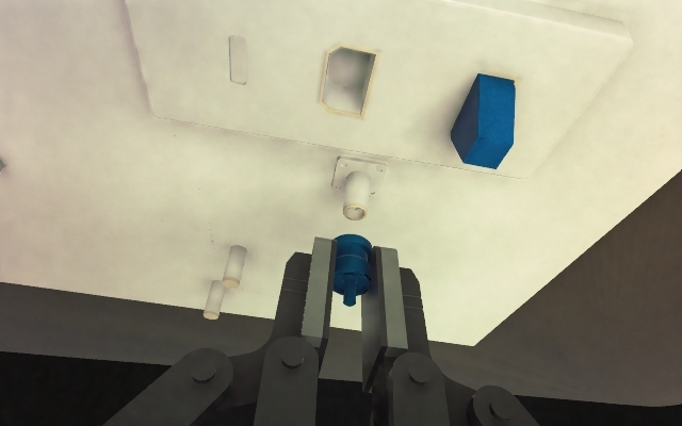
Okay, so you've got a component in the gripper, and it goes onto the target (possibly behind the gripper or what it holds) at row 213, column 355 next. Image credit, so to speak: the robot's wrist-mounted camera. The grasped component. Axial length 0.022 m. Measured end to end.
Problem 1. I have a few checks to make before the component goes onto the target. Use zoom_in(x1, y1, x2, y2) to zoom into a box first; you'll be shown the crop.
zoom_in(260, 170, 450, 360)
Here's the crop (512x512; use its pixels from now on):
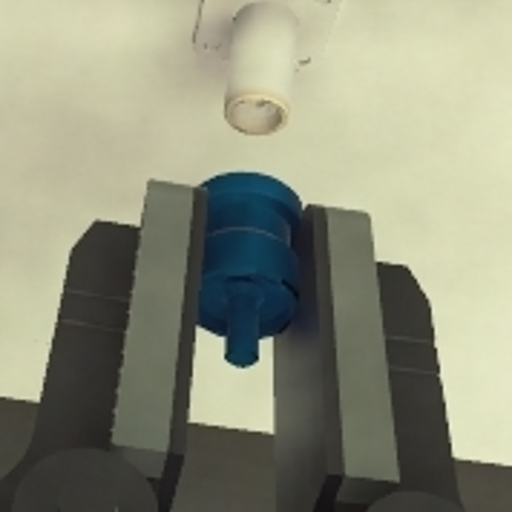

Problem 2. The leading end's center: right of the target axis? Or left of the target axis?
left

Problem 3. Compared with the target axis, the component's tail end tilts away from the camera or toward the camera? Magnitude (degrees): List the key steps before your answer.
Leading end at (245, 206)
20 mm back along its center line: (240, 345)
If it were straight, that would be at (233, 359)
The difference has a component of 12.5 px toward the camera
At about 3.98 px/mm, that's 12.5 / 3.98 = 3.1 mm
Its tail end leans asin(3.1 / 20) = 9° that way, so its leading end points away from the camera
Final answer: 9° toward

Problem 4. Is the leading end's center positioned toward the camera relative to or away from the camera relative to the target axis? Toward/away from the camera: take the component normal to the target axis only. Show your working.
Leading end at (245, 206), target at (257, 117)
Gap along the axis ≈ 10.0 mm
Pushed straight on, it lands at (249, 139)
Its miss has a component of 22.2 px away from the camera
Scale that way ≈ 4.73 px/mm
Offset = 22.2 / 4.73 = 4.7 mm
Final answer: away
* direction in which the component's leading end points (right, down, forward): [0.04, -0.70, 0.71]
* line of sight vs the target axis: 54°
